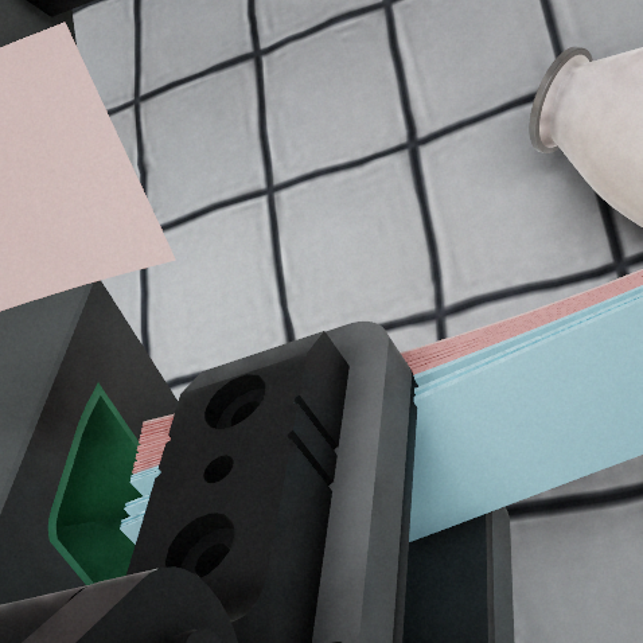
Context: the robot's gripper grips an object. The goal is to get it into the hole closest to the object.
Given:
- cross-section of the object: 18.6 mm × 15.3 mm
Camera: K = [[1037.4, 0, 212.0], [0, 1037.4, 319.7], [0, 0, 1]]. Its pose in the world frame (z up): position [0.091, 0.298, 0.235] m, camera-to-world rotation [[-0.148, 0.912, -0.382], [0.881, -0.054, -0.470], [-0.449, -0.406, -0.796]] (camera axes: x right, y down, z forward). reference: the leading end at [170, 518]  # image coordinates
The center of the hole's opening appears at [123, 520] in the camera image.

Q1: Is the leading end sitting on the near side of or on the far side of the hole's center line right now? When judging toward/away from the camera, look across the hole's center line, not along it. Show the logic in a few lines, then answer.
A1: Leading end at [170, 518], hole at [123, 520]
Gap along the axis ≈ 7.9 mm
Pushed straight in, it lands at [113, 527]
Its miss has a component of 10.8 px to the near side
Scale that way ≈ 4.17 px/mm
Offset = 10.8 / 4.17 = 2.6 mm
Answer: Near side
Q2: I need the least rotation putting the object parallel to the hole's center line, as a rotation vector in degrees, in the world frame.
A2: [-5, -1, -7]
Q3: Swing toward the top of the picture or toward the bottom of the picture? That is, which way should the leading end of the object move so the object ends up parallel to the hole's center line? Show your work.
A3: Leading end at [170, 518]
50 mm back along its center line: [589, 378]
If it were straight, that would be at [613, 449]
The difference has a component of 72.8 px toward the top of the picture
At about 10.25 px/mm, that's 72.8 / 10.25 = 7.1 mm
Its back end leans asin(7.1 / 50) = 8° that way, so its leading end points toward the bottom of the picture
Answer: Up
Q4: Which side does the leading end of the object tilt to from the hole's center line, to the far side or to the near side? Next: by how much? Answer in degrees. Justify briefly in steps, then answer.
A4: If it were straight, the object would be seen about 62° from end-on
It's seen about 60° from end-on
Its back end leans 62 - 60 = 2° to the near side, so its leading end points to the far side
Answer: 2° to the far side
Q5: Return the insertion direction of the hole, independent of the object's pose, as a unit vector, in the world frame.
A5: [0.17, -0.98, 0.00]
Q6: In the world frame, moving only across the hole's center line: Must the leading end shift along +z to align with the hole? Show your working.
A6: Move toward the bottom of the picture ≈ -0.7 mm, along [0.93, 0.17, -0.32]
Move to the far side ≈ 2.6 mm, along [-0.32, -0.06, -0.95]
z: -0.7 × -0.32 + 2.6 × -0.95 = -2.2 mm
Answer: No
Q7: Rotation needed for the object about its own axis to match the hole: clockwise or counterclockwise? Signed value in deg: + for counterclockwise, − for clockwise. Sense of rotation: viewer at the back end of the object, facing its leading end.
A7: 0
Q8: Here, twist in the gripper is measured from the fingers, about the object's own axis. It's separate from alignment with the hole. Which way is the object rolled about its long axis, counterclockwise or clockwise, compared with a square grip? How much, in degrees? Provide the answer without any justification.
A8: 0°
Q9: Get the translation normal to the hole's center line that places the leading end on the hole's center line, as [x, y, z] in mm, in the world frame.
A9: [-1.4, -0.3, -2.2]
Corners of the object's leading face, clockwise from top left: [138, 424], [217, 512], [203, 614], [115, 524]
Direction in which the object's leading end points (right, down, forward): [-0.84, 0.35, 0.41]
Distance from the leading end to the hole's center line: 2.7 mm
